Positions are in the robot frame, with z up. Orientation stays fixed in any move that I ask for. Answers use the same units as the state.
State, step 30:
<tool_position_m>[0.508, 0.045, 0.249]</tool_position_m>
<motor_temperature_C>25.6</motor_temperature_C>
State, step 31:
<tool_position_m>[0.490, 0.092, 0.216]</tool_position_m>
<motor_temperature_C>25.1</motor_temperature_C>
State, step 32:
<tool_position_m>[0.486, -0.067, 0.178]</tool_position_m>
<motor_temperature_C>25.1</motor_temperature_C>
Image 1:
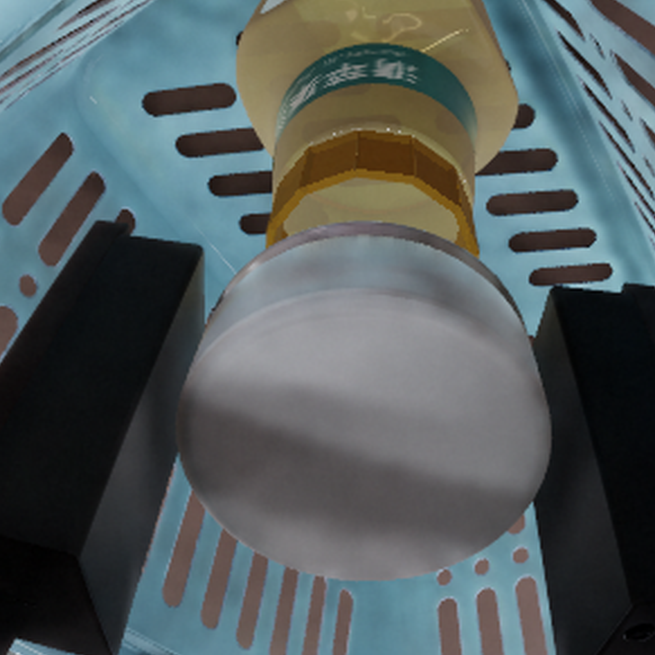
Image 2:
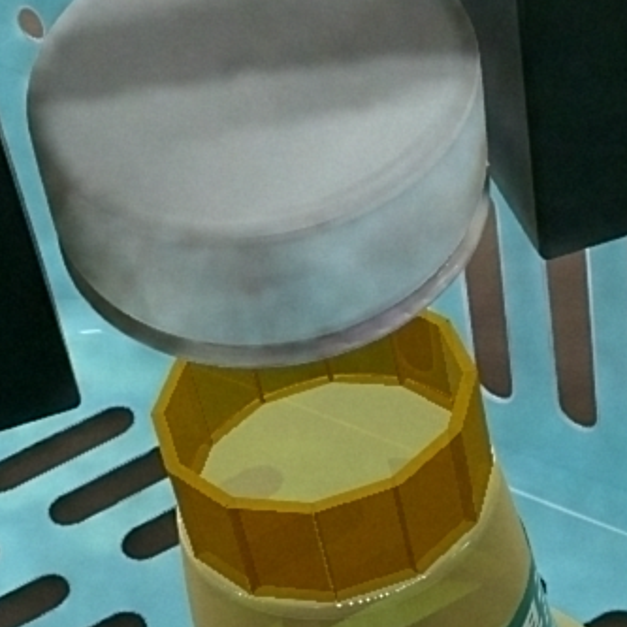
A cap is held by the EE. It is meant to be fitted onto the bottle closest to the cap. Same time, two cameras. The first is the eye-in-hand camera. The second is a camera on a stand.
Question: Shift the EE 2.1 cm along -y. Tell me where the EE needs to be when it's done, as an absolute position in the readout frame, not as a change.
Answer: [0.486, -0.088, 0.178]

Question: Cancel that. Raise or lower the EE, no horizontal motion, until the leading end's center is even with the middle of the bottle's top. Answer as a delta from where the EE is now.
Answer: [0.000, 0.000, -0.027]

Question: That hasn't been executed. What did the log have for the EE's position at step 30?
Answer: [0.508, 0.045, 0.249]
